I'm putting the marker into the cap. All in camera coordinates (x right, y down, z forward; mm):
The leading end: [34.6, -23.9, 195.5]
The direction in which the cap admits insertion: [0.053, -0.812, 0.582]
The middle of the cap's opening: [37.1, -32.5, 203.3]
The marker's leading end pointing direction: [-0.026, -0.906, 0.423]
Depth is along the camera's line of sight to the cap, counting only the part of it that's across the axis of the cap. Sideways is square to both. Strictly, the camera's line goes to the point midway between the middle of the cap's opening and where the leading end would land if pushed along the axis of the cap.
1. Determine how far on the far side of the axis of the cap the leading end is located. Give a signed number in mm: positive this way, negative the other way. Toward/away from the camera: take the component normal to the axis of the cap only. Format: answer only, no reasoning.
-1.6
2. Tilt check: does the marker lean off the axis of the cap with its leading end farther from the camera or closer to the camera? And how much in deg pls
Closer, 11°
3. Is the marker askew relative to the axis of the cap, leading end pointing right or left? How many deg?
Left, 2°
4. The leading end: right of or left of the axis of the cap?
Left
